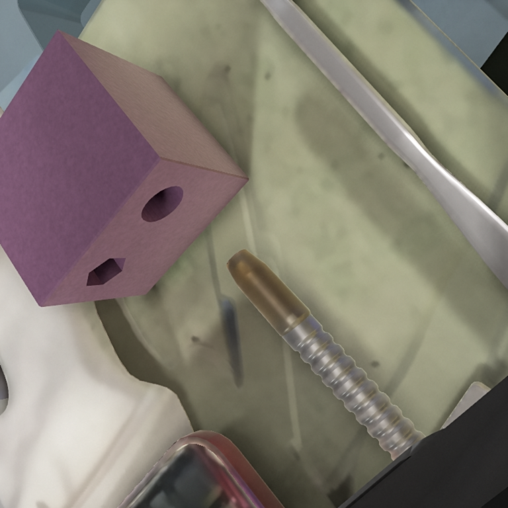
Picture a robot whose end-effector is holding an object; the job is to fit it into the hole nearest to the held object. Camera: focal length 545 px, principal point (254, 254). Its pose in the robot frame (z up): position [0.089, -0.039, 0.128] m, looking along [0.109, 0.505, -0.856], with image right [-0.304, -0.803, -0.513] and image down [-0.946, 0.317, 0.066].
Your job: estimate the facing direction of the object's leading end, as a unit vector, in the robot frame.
[0.90, 0.44, 0.05]
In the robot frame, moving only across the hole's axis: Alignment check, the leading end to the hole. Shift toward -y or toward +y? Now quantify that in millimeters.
+y, 5.6 mm
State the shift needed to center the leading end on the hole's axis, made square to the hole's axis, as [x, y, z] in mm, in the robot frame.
[-2.4, 5.6, 0.5]
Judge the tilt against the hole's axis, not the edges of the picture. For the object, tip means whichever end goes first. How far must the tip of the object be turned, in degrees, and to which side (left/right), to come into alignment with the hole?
4 degrees, right
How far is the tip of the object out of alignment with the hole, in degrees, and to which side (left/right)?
4 degrees, left
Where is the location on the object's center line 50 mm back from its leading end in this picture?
(400, 439)
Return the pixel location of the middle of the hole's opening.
(163, 204)
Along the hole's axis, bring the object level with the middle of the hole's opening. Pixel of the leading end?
(178, 186)
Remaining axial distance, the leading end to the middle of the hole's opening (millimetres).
22.3 mm
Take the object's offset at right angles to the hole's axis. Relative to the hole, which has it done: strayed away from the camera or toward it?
toward
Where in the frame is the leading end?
(235, 257)
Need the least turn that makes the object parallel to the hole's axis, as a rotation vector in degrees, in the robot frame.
[-1, 3, -2]
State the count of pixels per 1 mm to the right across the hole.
4.2
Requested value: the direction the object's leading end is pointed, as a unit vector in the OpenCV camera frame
[-0.65, -0.71, 0.27]
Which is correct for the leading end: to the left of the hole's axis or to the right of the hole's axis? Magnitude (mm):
right, 5.6 mm
